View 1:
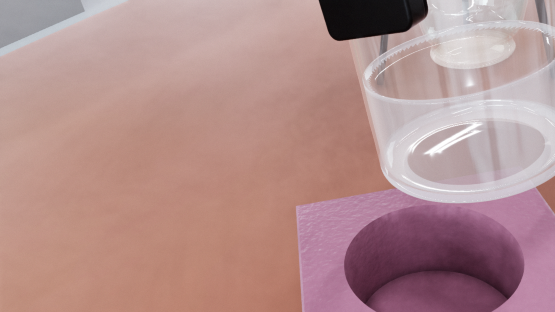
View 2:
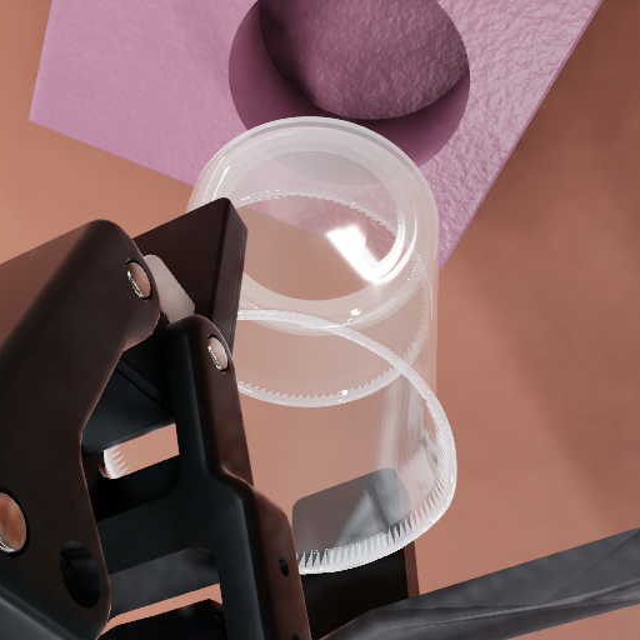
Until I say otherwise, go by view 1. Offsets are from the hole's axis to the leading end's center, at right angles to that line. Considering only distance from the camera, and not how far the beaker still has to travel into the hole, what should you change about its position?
Move it closer to the camera
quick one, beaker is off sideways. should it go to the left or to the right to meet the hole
to the left
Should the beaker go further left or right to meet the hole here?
left
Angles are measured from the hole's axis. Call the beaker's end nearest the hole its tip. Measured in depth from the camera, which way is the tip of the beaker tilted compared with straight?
Toward the camera
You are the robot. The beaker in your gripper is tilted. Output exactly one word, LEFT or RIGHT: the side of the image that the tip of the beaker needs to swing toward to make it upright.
LEFT
